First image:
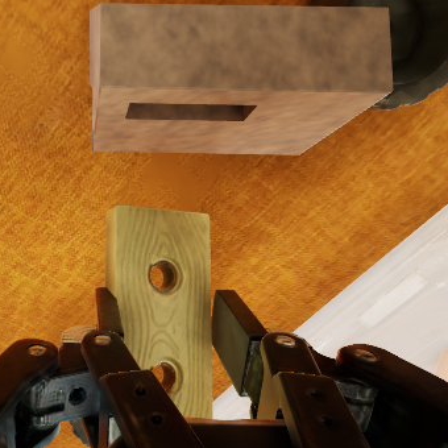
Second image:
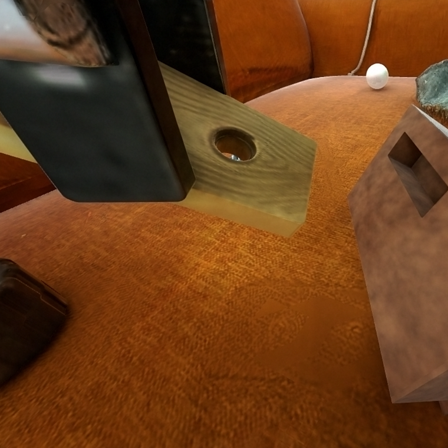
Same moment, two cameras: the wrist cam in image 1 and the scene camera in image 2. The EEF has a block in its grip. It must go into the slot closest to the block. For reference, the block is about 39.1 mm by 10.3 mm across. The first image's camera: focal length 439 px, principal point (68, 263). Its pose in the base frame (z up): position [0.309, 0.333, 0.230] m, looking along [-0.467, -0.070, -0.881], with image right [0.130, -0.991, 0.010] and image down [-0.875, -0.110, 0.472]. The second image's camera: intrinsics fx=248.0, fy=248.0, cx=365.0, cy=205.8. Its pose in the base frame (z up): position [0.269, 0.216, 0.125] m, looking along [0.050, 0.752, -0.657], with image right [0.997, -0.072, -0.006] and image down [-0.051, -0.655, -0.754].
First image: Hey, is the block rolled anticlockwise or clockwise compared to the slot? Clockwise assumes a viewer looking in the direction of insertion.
clockwise
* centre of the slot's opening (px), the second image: (412, 168)
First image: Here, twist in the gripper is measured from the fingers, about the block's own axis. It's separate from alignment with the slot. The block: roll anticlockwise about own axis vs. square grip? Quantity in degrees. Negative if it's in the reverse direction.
-18
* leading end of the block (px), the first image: (158, 212)
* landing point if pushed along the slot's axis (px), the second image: (369, 210)
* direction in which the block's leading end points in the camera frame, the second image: [0.81, 0.34, 0.48]
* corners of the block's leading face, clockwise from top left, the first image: (105, 210), (116, 203), (210, 213), (195, 219)
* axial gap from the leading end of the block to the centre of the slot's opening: 28.1 mm
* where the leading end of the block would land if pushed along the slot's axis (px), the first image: (158, 141)
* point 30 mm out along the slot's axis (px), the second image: (337, 128)
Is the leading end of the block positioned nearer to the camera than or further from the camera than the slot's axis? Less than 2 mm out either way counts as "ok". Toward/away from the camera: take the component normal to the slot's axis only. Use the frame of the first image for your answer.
further
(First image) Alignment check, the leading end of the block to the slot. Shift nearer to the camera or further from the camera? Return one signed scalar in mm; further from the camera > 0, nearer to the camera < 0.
-24.0
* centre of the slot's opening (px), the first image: (188, 112)
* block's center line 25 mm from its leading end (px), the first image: (158, 276)
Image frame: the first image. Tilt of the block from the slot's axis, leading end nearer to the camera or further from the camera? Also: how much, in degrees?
1 degree further
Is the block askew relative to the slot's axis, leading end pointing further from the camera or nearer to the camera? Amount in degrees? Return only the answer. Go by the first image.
1 degree further
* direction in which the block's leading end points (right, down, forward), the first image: [0.02, -0.99, 0.12]
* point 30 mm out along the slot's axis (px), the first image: (189, 200)
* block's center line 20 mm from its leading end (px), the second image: (249, 162)
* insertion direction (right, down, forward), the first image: [0.02, -0.99, 0.10]
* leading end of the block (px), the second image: (306, 185)
